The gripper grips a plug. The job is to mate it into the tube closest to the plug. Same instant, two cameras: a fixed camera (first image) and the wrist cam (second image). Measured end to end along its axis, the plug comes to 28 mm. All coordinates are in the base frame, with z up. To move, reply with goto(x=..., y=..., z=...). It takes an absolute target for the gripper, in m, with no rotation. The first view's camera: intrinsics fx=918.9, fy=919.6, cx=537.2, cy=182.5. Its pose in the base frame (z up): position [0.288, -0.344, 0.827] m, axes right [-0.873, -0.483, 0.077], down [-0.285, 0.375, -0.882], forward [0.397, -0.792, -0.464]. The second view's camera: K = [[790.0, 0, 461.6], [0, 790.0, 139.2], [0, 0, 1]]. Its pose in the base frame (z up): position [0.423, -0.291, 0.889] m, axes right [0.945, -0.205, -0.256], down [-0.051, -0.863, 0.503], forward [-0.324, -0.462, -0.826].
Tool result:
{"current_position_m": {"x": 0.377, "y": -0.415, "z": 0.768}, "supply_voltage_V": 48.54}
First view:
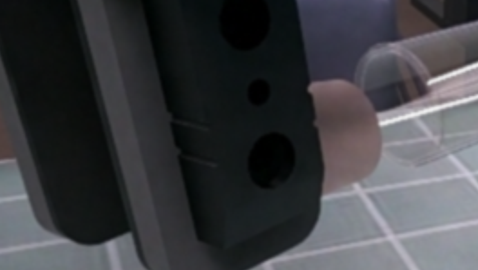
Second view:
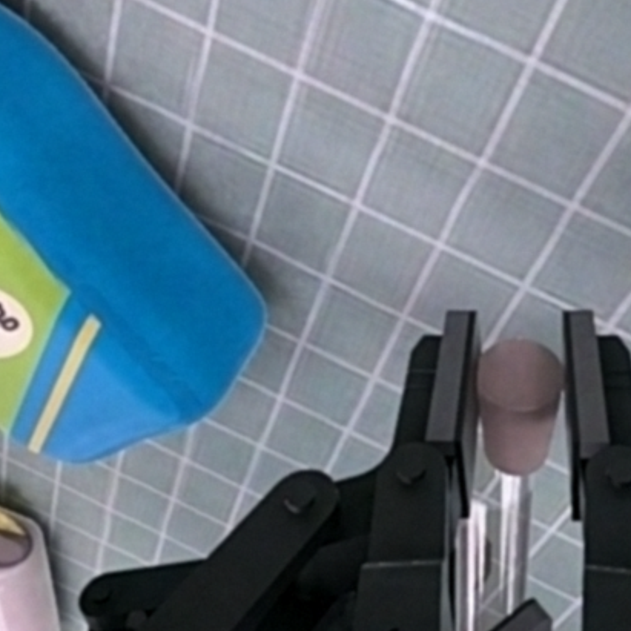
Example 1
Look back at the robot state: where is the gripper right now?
{"x": 0.377, "y": -0.415, "z": 0.768}
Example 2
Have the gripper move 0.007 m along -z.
goto(x=0.377, y=-0.415, z=0.761)
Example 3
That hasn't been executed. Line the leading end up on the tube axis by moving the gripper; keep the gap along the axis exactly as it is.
goto(x=0.373, y=-0.414, z=0.772)
